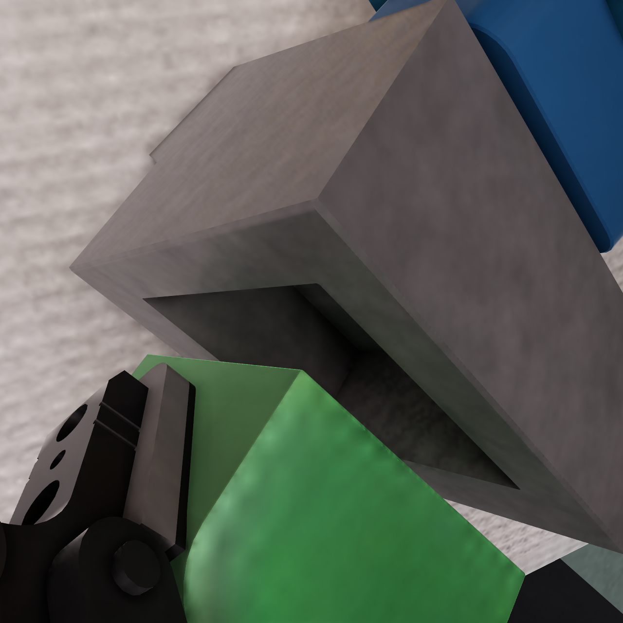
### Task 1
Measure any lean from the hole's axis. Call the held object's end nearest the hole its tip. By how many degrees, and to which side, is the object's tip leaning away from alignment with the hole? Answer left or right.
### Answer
2.7 degrees, right
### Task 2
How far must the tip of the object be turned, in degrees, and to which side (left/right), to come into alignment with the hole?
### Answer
2.7 degrees, left
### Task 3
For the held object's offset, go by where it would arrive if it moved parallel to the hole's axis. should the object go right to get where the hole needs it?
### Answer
no
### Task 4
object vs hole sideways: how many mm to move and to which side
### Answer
6 mm, left
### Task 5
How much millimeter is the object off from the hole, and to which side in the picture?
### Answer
6 mm to the right
